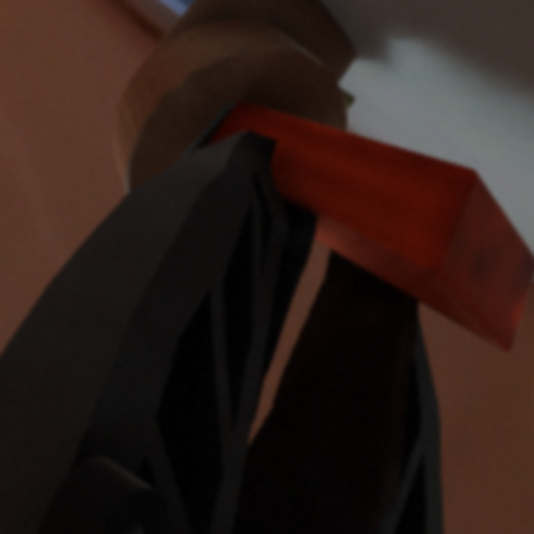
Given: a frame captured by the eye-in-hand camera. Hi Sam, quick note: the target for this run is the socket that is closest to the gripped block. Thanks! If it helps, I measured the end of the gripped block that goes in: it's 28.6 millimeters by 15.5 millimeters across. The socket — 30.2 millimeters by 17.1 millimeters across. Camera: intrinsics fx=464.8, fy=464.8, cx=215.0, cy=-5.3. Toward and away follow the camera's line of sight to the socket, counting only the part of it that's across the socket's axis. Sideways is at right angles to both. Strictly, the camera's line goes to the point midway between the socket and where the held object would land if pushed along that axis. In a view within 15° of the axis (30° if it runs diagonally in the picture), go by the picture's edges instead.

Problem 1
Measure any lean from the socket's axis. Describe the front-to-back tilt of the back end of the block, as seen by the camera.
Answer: Leaning toward the camera

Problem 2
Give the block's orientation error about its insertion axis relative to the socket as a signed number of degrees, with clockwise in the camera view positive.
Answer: 8°

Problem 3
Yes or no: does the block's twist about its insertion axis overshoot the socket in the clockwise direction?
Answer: Yes

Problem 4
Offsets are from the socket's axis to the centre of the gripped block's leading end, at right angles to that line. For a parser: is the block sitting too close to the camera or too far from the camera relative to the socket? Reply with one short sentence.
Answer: It is too close to the camera.

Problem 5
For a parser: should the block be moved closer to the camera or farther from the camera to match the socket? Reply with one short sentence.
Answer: It should be moved farther from the camera.

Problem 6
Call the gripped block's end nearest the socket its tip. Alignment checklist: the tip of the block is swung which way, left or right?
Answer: left

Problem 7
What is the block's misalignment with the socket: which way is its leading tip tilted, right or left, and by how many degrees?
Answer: Left, 20 degrees

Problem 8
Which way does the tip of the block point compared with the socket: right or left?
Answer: Left
